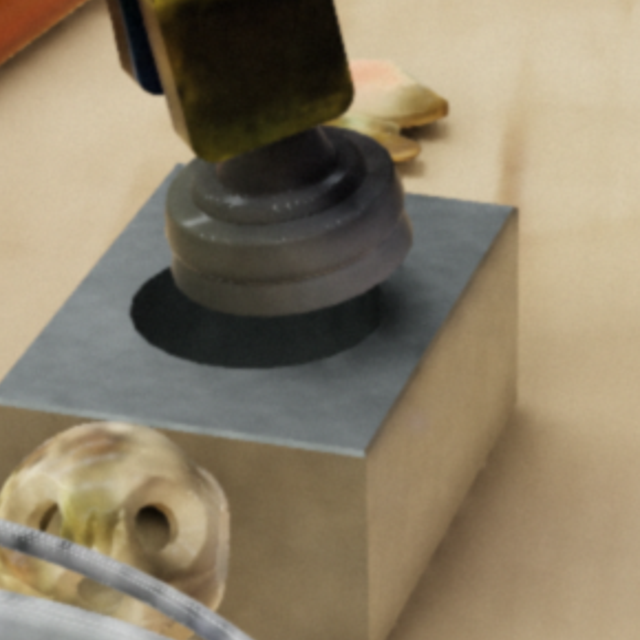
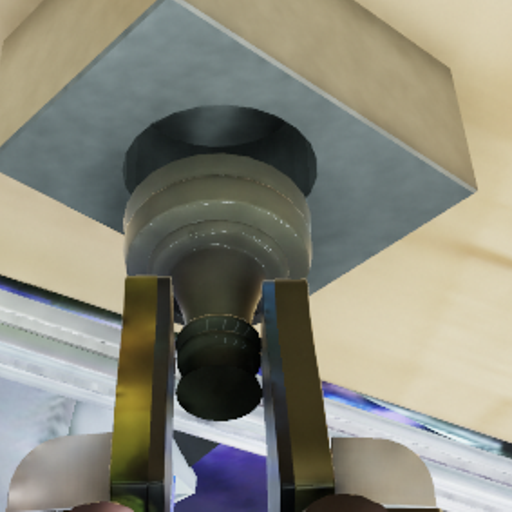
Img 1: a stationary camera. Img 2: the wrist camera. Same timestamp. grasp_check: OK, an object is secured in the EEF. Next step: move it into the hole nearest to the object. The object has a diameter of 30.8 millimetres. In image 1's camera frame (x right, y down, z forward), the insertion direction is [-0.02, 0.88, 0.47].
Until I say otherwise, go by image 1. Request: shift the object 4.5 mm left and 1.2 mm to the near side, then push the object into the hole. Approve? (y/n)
No. Tilt the object's tail end 8° right and 4° to the far side, pivoting on its leading end. Then make that move, and guide it straight in.
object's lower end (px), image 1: x=292, y=249
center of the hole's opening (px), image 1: x=258, y=306
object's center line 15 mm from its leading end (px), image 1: x=273, y=148
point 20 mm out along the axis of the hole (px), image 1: x=254, y=165
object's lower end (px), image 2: x=217, y=225
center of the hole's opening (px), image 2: x=219, y=173
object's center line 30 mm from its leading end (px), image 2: x=218, y=368
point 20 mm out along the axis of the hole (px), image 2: x=221, y=271
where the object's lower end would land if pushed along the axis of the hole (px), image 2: x=216, y=191
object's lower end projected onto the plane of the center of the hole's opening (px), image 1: x=293, y=301

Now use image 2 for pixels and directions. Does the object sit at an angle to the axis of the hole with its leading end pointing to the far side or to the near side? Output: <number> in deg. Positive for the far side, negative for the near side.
9

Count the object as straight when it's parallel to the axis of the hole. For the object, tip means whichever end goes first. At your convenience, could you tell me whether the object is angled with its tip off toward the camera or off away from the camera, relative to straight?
Away
